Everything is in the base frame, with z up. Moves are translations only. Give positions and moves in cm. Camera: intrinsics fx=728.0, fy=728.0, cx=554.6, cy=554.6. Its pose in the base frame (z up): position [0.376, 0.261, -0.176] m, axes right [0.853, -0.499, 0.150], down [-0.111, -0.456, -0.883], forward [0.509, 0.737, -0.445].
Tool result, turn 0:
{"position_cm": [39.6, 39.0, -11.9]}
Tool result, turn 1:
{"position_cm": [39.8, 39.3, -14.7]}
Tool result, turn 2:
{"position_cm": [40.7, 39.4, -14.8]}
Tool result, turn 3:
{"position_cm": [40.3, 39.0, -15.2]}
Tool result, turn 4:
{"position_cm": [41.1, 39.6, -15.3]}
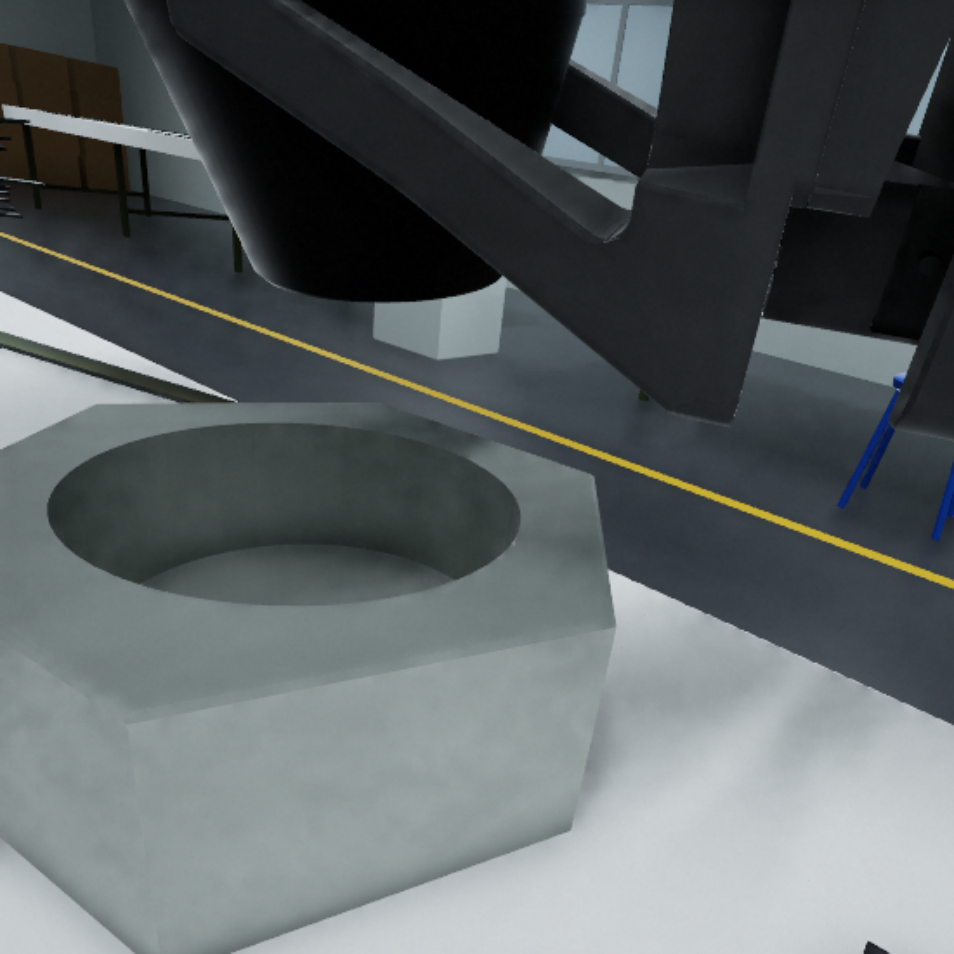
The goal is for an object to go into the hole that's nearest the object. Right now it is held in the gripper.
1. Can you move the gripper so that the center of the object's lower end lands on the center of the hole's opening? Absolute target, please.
[38.9, 36.1, -18.0]

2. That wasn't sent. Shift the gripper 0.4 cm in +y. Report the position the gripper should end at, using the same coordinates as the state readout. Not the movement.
[41.1, 40.0, -15.3]

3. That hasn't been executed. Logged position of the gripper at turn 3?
[40.3, 39.0, -15.2]
